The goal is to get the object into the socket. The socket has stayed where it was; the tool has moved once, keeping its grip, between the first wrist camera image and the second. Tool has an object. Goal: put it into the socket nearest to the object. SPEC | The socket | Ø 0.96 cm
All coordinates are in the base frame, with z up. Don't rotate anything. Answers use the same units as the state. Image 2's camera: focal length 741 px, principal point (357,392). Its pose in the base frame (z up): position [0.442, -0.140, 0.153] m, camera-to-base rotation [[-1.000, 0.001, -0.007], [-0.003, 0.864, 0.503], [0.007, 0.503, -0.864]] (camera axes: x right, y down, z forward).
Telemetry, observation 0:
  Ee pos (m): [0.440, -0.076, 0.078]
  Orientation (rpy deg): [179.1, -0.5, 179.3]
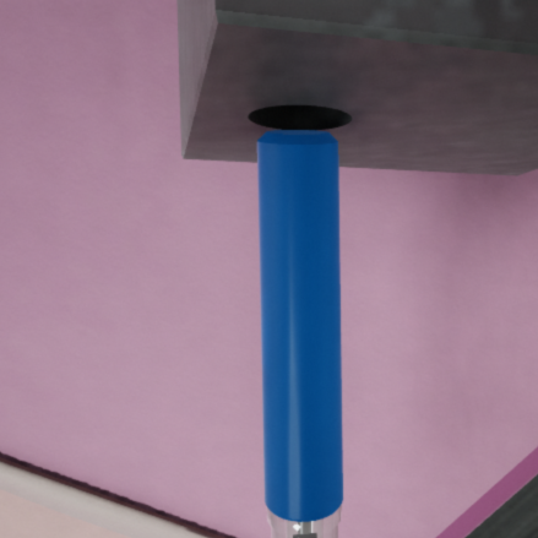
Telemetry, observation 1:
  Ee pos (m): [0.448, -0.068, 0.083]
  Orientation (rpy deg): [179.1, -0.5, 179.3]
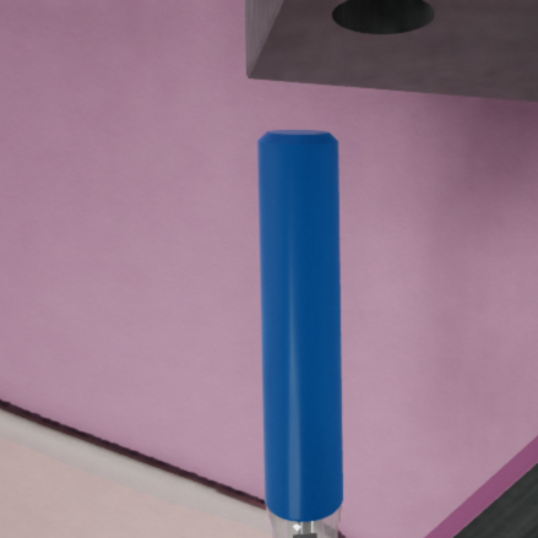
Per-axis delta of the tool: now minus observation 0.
[0.008, 0.008, 0.005]

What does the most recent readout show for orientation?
[179.1, -0.5, 179.3]
